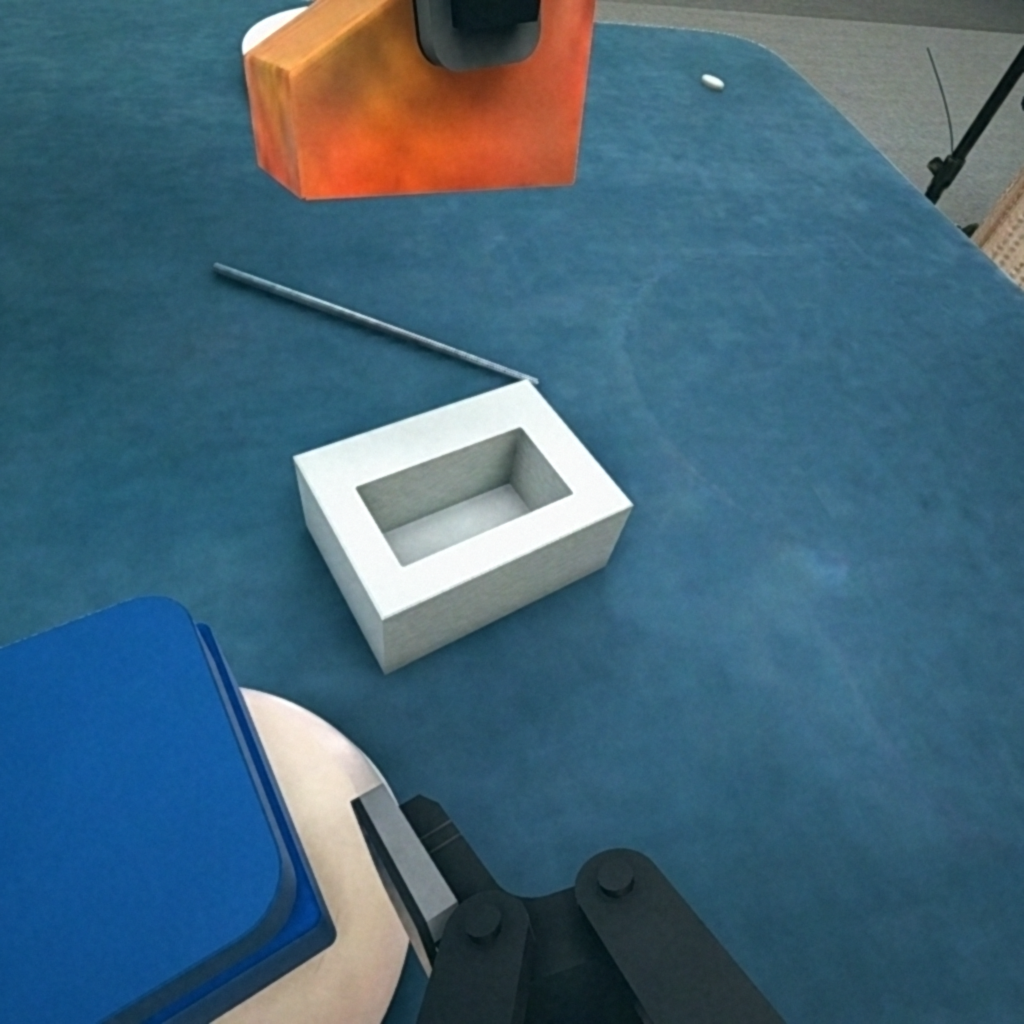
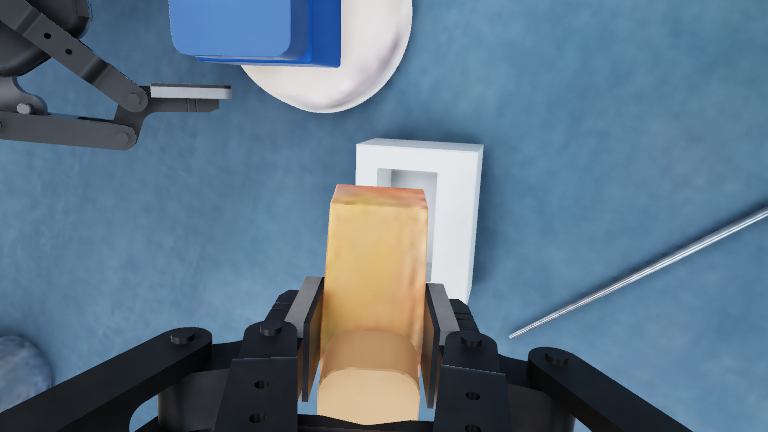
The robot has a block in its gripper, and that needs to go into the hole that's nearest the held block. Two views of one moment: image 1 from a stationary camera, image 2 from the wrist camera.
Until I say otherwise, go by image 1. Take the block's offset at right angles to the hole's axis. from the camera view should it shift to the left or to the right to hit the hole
to the right

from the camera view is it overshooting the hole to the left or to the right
to the left

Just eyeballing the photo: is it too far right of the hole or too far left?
It's too far left.

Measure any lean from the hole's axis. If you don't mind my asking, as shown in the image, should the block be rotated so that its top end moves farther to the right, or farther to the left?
Its top end should move 3° farther to the right.

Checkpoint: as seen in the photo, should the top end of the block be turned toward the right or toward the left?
right

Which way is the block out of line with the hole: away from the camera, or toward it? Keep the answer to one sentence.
It is out of line away from the camera.

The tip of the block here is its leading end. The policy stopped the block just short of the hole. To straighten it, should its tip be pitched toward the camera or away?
Its tip should be pitched away from the camera.
